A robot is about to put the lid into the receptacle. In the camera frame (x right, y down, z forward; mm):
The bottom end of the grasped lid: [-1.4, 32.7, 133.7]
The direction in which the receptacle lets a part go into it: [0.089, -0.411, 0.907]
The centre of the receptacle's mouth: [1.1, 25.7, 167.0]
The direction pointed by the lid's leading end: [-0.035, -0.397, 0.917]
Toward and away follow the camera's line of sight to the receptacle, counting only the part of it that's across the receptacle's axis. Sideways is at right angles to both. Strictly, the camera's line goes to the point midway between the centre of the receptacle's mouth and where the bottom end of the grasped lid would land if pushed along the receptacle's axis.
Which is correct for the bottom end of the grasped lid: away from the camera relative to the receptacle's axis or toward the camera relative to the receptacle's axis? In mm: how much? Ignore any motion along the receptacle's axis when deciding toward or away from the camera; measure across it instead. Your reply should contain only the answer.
toward, 7 mm

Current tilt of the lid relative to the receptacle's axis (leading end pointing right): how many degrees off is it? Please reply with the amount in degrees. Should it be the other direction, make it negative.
-7

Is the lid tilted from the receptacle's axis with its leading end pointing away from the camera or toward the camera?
away
